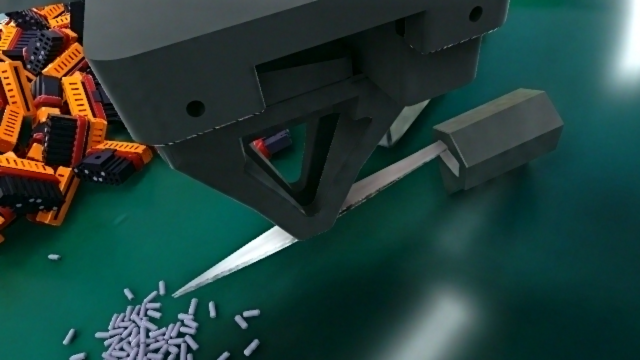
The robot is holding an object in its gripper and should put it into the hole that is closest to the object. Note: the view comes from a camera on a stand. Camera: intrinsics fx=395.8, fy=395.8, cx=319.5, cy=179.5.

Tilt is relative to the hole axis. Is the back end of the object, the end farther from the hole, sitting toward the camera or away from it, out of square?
Toward the camera
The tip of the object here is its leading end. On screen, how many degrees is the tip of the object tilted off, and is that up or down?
5°, up
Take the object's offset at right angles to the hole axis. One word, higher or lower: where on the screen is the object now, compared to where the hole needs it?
higher
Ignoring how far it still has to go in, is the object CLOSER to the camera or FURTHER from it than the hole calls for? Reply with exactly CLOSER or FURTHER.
CLOSER
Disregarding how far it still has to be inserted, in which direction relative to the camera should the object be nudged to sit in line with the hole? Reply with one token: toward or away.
away
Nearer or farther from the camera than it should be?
nearer
